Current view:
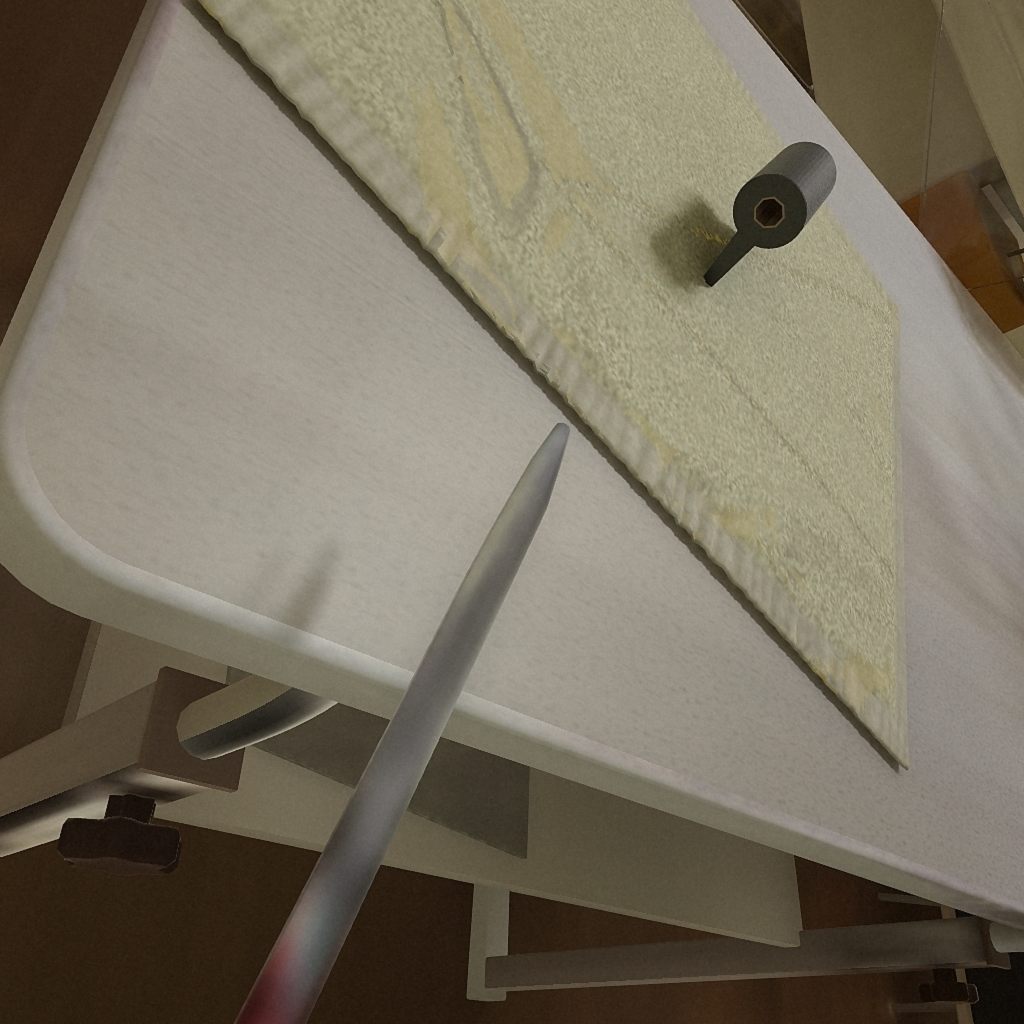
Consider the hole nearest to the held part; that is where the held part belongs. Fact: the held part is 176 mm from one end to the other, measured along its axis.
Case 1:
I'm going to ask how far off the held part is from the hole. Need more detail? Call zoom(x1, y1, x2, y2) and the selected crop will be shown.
zoom(460, 130, 970, 640)
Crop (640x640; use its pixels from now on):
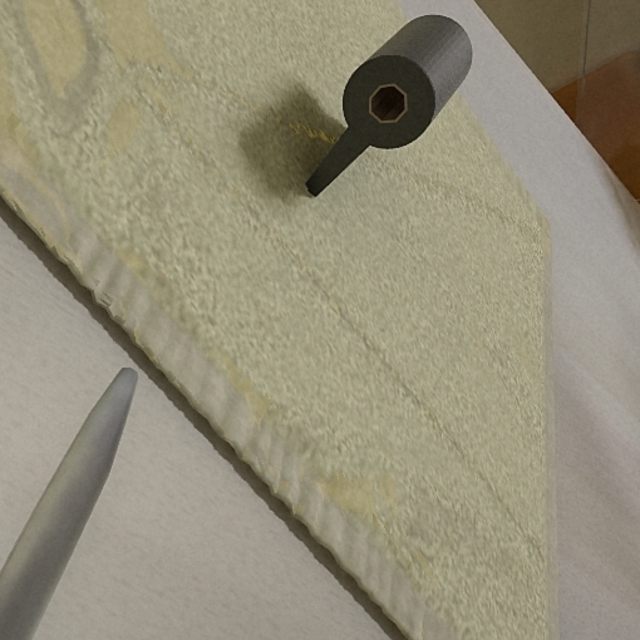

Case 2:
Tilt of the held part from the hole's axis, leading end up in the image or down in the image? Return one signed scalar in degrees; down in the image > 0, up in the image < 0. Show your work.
Leading end at (129,373)
30 mm back along its center line: (45,537)
If it were straight, that would be at (22,488)
The difference has a component of 47.0 px down in the image
At about 7.5 px/mm, that's 47.0 / 7.5 = 6.3 mm
Its rear end leans asin(6.3 / 30) = 12° that way, so its leading end points up in the image
=> -12

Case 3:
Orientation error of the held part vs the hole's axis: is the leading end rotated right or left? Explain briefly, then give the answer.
Leading end at (129,373)
30 mm back along its center line: (45,537)
If it were straight, that would be at (22,488)
The difference has a component of 20.3 px right
At about 8.38 px/mm, that's 20.3 / 8.38 = 2.4 mm
Its rear end leans asin(2.4 / 30) = 5° that way, so its leading end points left
=> left

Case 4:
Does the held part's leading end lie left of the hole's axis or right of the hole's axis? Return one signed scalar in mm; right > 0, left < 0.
1.4

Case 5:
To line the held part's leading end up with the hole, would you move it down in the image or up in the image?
down

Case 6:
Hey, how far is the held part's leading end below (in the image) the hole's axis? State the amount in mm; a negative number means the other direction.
-3.4

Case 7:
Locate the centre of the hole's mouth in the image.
(387,103)

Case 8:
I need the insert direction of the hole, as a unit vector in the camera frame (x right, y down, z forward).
[0.43, -0.49, 0.76]

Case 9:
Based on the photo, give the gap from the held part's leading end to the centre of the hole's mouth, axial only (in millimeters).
155.4

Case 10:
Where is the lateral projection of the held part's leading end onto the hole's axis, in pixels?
(119,394)

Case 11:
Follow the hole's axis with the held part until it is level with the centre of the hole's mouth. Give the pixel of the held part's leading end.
(396,89)
